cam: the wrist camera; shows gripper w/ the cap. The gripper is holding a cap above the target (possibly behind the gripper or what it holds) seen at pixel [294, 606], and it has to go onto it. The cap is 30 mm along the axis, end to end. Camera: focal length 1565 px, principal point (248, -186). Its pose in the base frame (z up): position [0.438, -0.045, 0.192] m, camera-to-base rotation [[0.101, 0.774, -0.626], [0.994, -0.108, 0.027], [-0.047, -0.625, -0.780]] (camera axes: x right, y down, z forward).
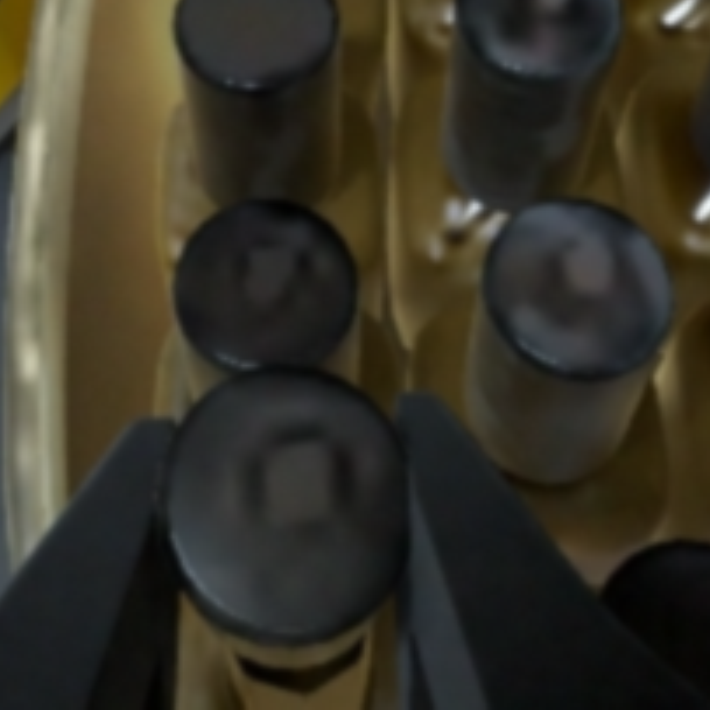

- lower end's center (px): (288, 549)
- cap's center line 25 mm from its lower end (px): (286, 507)
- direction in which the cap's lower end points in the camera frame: [0.03, 0.51, 0.86]
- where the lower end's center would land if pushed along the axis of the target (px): (289, 557)
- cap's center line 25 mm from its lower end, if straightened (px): (278, 447)
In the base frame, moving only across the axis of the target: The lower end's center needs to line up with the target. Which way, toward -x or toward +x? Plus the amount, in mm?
+x, 3 mm
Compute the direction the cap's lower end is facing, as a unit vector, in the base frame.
[-0.14, 0.00, -0.99]
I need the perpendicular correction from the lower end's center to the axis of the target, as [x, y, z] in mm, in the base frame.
[3.5, 0.0, 0.0]
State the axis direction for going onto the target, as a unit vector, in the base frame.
[0.00, 0.00, -1.00]
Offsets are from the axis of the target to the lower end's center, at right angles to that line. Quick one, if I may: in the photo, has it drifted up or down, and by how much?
Up, 3 mm
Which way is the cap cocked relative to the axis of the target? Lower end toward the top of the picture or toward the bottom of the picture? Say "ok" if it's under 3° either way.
up
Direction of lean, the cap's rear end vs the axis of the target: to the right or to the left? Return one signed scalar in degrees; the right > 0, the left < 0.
1
